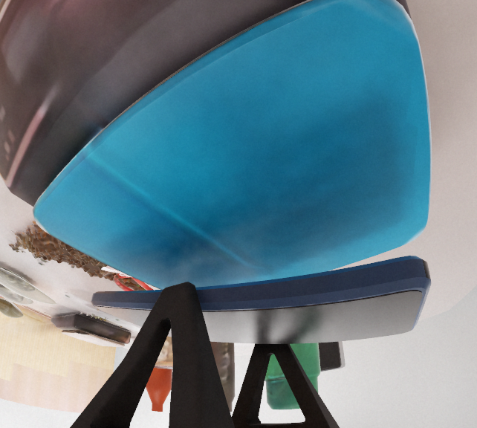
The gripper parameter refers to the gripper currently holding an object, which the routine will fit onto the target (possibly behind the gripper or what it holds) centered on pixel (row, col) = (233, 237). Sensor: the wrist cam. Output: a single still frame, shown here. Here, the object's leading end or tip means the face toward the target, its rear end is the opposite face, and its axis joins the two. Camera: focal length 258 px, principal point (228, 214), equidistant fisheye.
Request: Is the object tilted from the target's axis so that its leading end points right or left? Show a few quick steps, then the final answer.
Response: Leading end at (235, 313)
10 mm back along its center line: (232, 333)
If it were straight, that would be at (235, 333)
The difference has a component of 3.0 px left
At about 2.1 px/mm, that's 3.0 / 2.1 = 1.4 mm
Its rear end leans asin(1.4 / 10) = 8° that way, so its leading end points right
Final answer: Right
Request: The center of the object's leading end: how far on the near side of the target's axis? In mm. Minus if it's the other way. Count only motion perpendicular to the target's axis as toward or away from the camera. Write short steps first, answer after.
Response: Leading end at (235, 313), target at (237, 233)
Gap along the axis ≈ 29.2 mm
Pushed straight on, it lands at (235, 261)
Its miss has a component of 27.4 px to the far side
Scale that way ≈ 1.0 px/mm
Offset = 27.4 / 1.0 = 27.4 mm
Final answer: -27.4
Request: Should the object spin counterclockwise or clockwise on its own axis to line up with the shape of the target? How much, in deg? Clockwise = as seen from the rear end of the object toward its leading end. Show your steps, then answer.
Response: Across its leading end, its midline runs from (135, 311) to (419, 291)
Matched to the target, that would run from (136, 311) to (419, 291)
So it's rolled about 0°
Final answer: 0 deg
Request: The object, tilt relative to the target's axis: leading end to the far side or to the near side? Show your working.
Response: If it were straight, the object would be seen about 75° from end-on
It's seen about 76° from end-on
Its rear end leans 76 - 75 = 1° to the far side, so its leading end points to the near side
Final answer: Near side
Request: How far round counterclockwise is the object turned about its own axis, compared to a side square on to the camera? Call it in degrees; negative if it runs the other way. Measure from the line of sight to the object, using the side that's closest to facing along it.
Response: 35
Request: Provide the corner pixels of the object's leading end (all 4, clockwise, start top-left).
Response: (90, 290), (426, 247), (414, 313), (173, 326)
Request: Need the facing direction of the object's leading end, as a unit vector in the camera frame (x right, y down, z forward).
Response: [0.14, -0.80, 0.58]
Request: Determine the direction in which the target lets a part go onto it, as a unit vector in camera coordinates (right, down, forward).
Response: [0.00, -0.79, 0.61]
